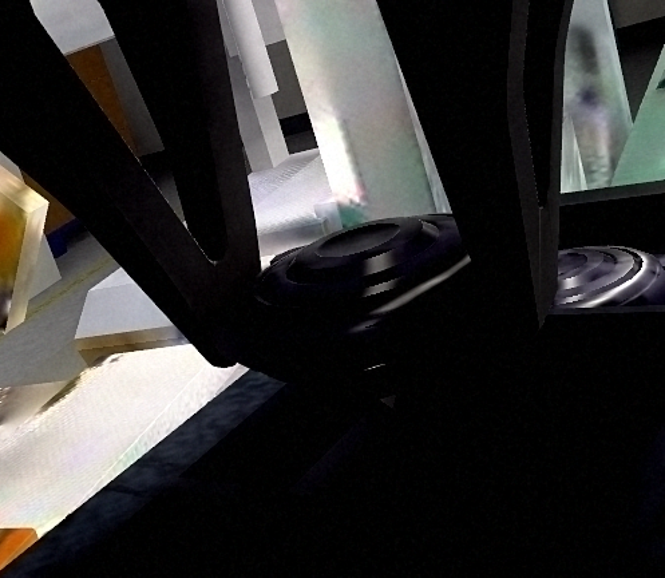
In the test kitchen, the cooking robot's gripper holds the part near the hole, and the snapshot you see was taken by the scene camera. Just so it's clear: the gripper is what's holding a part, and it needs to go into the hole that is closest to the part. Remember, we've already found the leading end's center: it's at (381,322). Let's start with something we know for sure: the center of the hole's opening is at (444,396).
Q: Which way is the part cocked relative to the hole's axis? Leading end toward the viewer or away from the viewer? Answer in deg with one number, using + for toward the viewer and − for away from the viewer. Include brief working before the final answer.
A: If it were straight, the part would be seen about 69° from end-on
It's seen about 69° from end-on
Its top leans 69 - 69 = 0°
Answer: 0
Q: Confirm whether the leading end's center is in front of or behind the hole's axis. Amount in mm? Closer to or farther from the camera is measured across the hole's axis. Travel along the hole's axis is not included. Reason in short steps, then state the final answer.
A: Leading end at (381,322), hole at (444,396)
Gap along the axis ≈ 21.5 mm
Pushed straight in, it lands at (420,453)
Its miss has a component of 49.9 px toward the viewer
Scale that way ≈ 3.0 px/mm
Offset = 49.9 / 3.0 = 16.6 mm
Answer: In front, 16.6 mm
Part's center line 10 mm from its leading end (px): (362,258)
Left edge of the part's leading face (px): (248,358)
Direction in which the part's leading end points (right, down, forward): [0.33, 0.91, 0.26]
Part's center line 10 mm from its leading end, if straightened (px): (362,257)
